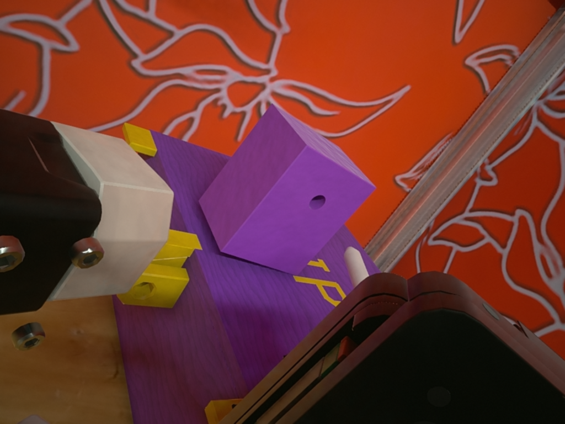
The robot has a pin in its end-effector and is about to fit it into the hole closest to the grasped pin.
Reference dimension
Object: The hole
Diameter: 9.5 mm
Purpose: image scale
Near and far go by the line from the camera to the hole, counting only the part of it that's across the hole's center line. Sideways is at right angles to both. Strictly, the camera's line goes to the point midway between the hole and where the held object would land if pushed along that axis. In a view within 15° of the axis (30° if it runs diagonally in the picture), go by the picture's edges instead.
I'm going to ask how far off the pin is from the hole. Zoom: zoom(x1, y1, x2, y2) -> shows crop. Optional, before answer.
zoom(280, 170, 420, 310)
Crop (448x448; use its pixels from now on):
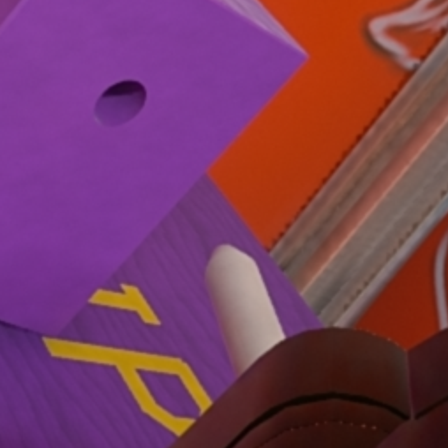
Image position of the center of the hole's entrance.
[120, 103]
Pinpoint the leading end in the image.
[223, 254]
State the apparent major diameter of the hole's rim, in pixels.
58
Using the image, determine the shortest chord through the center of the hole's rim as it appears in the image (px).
39
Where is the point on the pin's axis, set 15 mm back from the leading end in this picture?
[243, 308]
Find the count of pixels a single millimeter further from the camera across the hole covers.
4.1
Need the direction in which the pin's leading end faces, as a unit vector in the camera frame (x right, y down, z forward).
[-0.05, -0.44, 0.89]
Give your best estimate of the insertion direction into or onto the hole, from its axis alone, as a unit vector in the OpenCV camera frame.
[-0.39, -0.61, 0.69]
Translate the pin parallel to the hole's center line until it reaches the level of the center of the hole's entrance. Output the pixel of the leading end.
[133, 131]
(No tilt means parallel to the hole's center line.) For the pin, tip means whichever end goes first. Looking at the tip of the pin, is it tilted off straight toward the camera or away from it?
Away
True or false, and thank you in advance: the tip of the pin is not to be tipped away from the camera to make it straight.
True
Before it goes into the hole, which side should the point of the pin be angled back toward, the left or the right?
It should be angled back toward the left.
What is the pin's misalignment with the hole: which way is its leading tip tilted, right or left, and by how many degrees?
Right, 8.9 degrees
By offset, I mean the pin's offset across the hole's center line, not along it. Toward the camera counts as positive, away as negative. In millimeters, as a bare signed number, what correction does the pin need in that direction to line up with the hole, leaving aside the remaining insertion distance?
7.4
